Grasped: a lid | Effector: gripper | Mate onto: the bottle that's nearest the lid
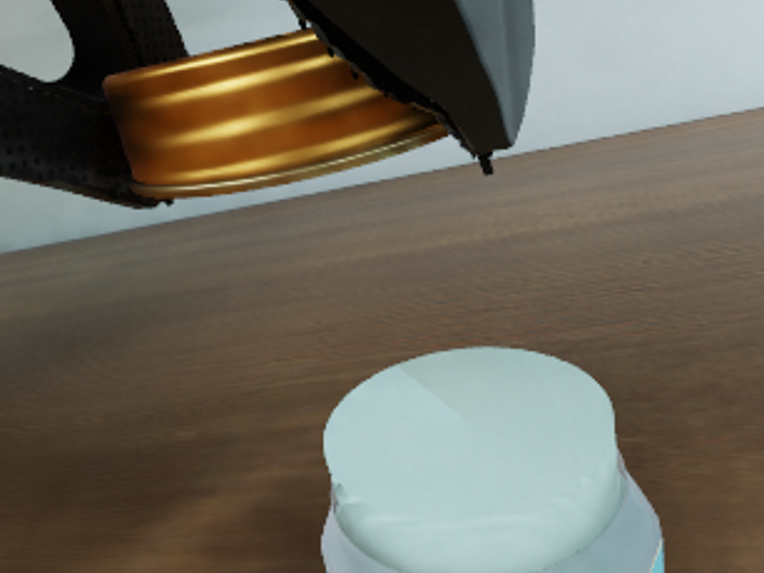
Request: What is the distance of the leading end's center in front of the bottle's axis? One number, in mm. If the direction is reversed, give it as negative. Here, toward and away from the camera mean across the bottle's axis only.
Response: -6.6
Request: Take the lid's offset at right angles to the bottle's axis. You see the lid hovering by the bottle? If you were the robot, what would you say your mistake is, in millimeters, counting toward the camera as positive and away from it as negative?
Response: -6.6 mm
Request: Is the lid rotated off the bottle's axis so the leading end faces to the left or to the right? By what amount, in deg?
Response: 1° left
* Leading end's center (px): [307, 142]
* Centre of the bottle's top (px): [460, 416]
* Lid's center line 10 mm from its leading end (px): [287, 49]
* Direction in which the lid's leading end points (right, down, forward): [0.21, 0.90, 0.39]
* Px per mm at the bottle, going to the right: 8.3
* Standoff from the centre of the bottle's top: 34.9 mm
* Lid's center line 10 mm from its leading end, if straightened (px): [286, 49]
